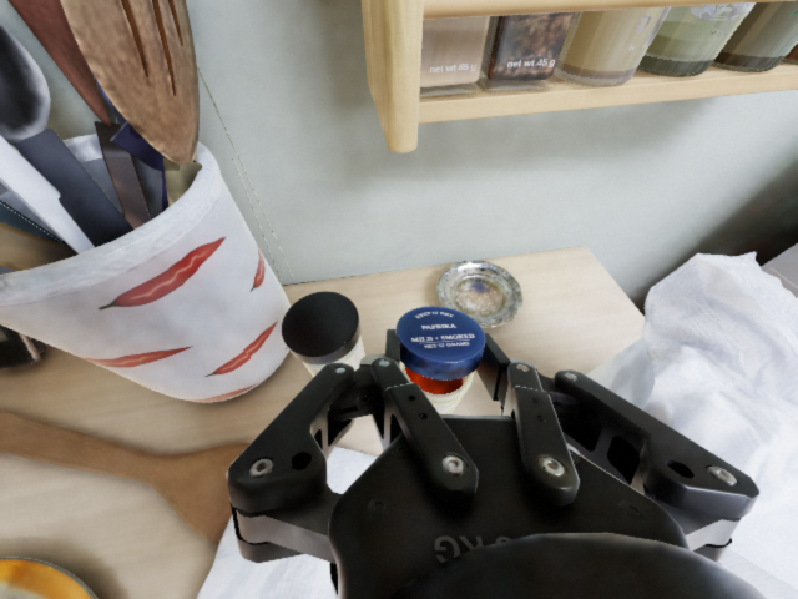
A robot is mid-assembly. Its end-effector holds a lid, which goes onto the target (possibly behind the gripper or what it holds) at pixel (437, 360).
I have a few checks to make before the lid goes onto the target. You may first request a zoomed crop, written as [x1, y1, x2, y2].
[380, 240, 560, 420]
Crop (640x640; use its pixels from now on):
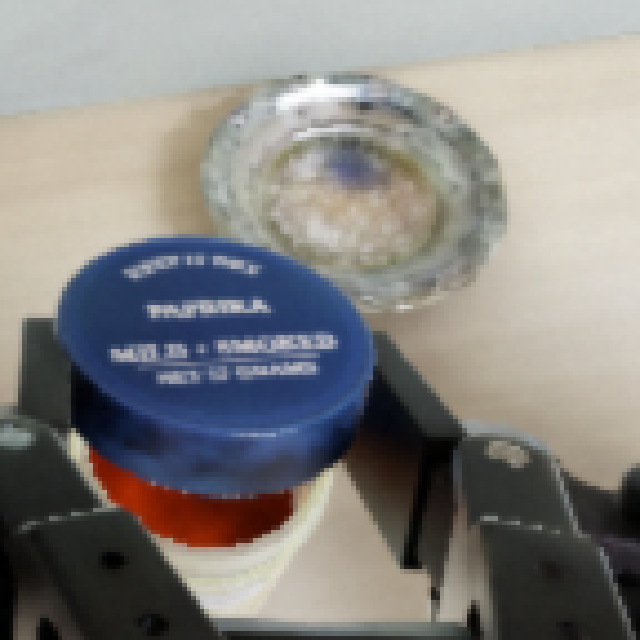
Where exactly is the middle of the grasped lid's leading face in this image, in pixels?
(203, 379)
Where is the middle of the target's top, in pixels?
(203, 426)
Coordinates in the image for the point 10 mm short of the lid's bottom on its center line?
(211, 332)
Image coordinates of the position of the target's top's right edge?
(335, 466)
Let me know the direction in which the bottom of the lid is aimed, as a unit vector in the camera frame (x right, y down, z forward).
[-0.05, 0.85, 0.53]
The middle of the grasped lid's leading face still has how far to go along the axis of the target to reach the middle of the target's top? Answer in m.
0.0116 m
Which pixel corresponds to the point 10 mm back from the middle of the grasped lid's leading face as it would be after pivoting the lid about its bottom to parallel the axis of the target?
(211, 351)
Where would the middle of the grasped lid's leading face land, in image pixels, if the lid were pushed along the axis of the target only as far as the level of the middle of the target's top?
(196, 408)
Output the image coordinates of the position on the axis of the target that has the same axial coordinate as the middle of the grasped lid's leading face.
(211, 397)
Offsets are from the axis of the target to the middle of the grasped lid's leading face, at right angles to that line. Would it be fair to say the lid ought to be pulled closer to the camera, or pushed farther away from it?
pulled
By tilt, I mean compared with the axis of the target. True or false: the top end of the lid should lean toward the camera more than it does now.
True
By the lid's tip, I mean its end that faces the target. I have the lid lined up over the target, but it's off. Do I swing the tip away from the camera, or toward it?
Away from the camera.
